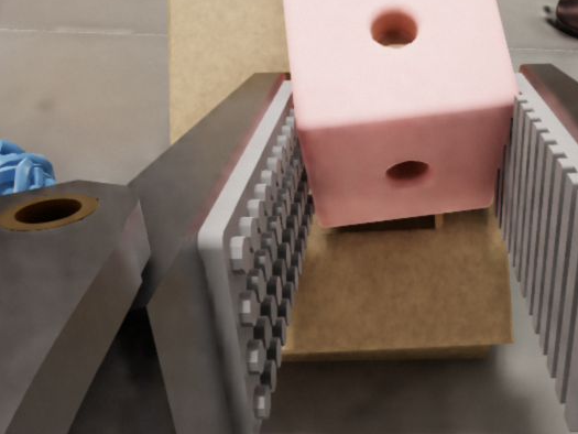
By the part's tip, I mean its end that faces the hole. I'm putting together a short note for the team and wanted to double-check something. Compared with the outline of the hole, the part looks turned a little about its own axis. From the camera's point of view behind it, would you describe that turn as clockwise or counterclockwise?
Counterclockwise
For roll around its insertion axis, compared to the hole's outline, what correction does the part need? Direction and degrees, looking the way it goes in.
Clockwise 5°
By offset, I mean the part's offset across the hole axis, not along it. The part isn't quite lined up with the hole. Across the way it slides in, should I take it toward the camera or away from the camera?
away
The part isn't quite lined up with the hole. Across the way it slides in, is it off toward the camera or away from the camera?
toward
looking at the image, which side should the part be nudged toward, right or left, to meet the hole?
left
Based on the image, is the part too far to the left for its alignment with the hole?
No
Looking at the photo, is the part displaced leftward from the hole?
No
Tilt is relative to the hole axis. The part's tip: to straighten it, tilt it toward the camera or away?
Away, by 16°.
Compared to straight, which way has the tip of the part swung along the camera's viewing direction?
Toward the camera
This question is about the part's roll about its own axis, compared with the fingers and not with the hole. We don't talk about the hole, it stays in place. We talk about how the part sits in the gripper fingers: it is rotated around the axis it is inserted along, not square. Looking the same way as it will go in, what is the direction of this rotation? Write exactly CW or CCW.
CCW
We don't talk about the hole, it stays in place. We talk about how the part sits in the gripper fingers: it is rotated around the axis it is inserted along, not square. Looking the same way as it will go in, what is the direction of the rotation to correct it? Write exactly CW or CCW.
CW
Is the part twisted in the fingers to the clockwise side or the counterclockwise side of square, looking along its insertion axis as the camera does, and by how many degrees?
the counterclockwise side, 7 degrees
